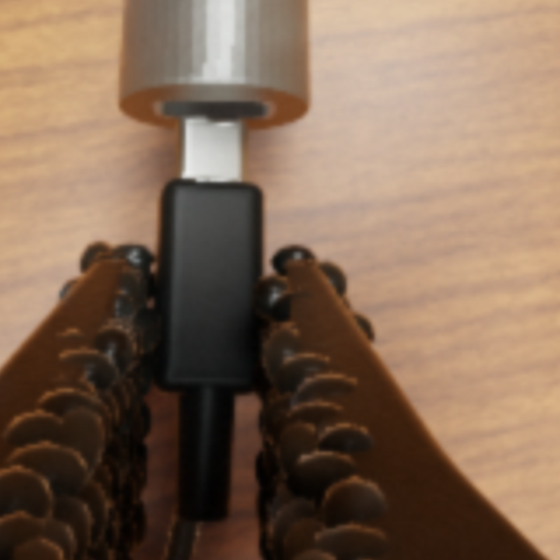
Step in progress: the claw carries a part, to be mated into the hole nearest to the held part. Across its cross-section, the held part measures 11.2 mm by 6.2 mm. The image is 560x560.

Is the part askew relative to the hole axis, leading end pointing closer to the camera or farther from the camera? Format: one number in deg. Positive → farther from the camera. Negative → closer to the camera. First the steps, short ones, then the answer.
If it were straight, the part would be seen about 75° from end-on
It's seen about 71° from end-on
Its back end leans 75 - 71 = 4° closer to the camera, so its leading end points farther from the camera
Answer: 4
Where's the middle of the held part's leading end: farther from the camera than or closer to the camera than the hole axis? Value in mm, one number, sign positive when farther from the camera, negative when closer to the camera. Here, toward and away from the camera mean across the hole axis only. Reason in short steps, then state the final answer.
Leading end at (213, 118), hole at (214, 109)
Gap along the axis ≈ 0.6 mm
Pushed straight in, it lands at (213, 114)
Its miss has a component of 4.3 px farther from the camera
Scale that way ≈ 2.32 px/mm
Offset = 4.3 / 2.32 = 1.9 mm
Answer: 1.9
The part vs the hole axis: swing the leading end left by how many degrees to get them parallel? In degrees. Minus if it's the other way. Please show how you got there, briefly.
Leading end at (213, 118)
30 mm back along its center line: (205, 406)
If it were straight, that would be at (206, 406)
The difference has a component of 0.8 px left
At about 10.0 px/mm, that's 0.8 / 10.0 = 0.1 mm
Its back end leans asin(0.1 / 30) = 0° that way
Answer: 0
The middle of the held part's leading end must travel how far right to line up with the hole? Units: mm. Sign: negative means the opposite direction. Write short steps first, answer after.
Leading end at (213, 118), hole at (214, 109)
Gap along the axis ≈ 0.6 mm
Pushed straight in, it lands at (213, 114)
Its miss has a component of 1.1 px left
Scale that way ≈ 8.96 px/mm
Offset = 1.1 / 8.96 = 0.1 mm
Answer: 0.1
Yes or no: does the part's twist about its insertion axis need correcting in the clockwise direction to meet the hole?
No
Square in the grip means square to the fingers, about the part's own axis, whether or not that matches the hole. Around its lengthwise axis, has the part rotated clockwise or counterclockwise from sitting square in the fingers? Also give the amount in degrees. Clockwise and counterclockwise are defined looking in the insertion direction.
11° clockwise
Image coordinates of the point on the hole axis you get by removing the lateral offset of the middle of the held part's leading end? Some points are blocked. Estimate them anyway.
(214, 114)
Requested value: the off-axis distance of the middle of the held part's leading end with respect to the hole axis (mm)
1.9
